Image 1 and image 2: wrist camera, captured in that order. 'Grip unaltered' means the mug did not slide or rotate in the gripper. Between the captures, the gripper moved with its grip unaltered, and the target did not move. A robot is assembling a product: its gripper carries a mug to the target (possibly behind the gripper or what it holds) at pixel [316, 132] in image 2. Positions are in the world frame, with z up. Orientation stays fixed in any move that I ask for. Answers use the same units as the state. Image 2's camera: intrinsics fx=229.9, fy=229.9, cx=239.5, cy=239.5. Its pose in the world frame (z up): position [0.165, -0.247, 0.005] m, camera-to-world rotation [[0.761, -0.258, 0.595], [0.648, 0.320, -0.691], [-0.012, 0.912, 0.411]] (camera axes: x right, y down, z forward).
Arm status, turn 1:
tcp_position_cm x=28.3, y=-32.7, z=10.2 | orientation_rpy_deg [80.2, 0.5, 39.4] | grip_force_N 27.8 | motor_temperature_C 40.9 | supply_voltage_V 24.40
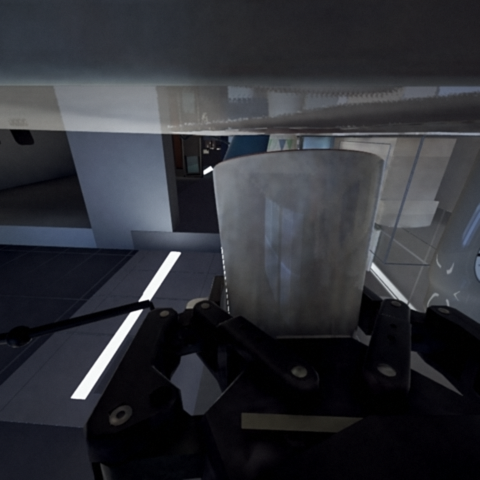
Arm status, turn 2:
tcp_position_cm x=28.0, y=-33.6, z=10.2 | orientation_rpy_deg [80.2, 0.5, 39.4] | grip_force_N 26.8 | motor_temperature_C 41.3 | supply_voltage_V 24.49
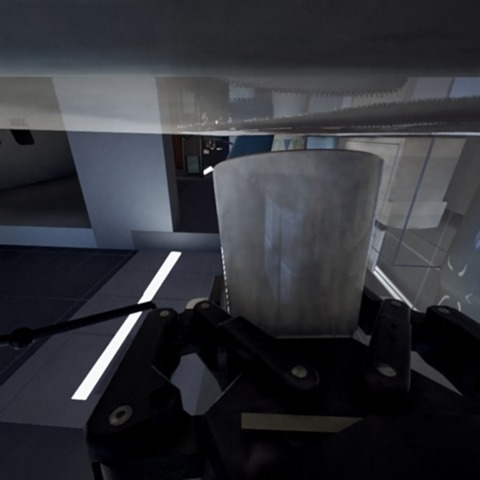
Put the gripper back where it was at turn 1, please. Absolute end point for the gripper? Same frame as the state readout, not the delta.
x=28.3, y=-32.7, z=10.2
